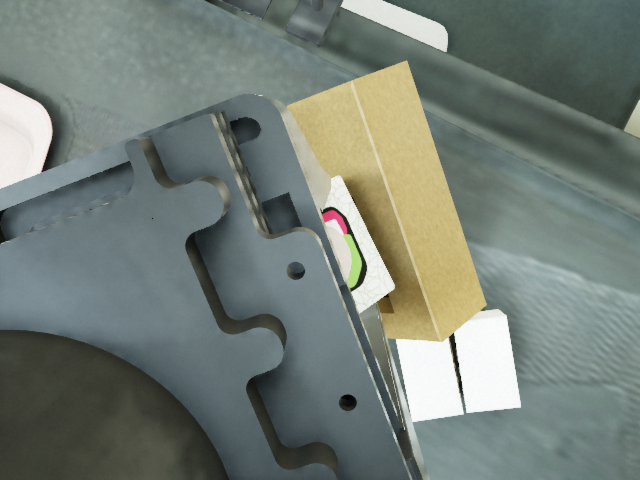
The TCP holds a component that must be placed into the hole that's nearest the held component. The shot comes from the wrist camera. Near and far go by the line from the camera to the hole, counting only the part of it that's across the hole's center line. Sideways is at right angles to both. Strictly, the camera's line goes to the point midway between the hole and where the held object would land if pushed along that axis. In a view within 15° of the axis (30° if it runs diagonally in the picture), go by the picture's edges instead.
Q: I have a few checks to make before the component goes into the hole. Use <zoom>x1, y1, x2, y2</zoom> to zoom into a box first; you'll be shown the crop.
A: <zoom>170, 40, 490, 360</zoom>
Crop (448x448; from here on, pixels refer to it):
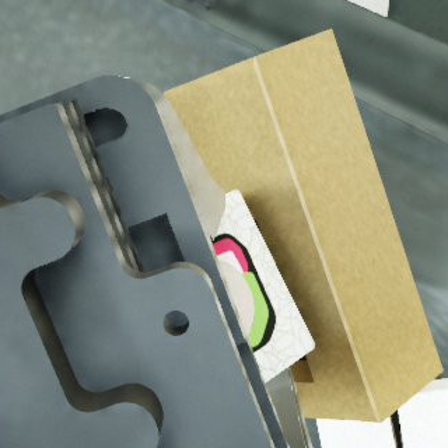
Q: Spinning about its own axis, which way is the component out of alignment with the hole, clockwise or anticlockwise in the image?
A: It's out anticlockwise.
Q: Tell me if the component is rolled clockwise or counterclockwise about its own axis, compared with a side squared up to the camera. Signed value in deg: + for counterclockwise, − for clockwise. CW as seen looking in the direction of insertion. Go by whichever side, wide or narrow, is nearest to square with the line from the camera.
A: -6
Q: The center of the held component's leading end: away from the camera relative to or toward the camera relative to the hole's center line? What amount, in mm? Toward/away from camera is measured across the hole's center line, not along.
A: toward, 7.6 mm
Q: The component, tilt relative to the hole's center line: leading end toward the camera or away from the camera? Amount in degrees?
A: away, 1 deg
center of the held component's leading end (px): x=246, y=279
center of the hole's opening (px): x=250, y=305
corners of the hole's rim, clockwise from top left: x=188, y=231, x=257, y=218, x=315, y=383, x=244, y=381
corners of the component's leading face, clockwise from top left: x=181, y=217, x=237, y=188, x=316, y=346, x=254, y=363
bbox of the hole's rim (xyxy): [188, 218, 315, 383]
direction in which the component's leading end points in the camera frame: [0.68, -0.39, 0.62]
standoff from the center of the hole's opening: 3.3 mm
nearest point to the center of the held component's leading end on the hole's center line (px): x=240, y=311
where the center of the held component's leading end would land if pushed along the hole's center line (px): x=256, y=273
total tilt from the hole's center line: 1 deg
